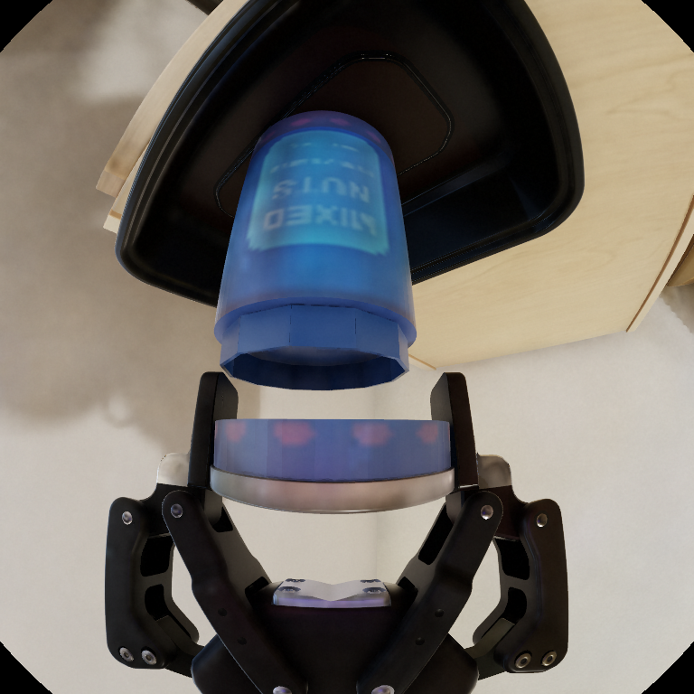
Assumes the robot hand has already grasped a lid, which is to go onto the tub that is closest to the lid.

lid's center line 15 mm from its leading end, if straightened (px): [332, 474]
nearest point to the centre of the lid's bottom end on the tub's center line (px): [314, 428]
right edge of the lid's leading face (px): [441, 425]
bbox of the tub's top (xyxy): [220, 348, 407, 390]
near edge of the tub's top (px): [311, 347]
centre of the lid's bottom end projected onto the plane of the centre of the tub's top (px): [332, 370]

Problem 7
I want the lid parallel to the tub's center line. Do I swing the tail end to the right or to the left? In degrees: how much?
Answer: right, 1°

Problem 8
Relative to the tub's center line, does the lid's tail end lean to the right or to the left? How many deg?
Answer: left, 1°
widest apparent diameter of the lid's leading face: 233 px
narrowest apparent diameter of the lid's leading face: 14 px

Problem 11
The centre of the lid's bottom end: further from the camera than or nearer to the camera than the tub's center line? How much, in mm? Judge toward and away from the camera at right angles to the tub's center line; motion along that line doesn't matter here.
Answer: nearer, 7.5 mm

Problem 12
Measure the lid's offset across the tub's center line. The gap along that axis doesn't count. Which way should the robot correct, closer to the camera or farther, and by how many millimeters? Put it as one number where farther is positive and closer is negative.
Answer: +7.5 mm
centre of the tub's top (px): [314, 375]
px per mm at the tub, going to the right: 2.8
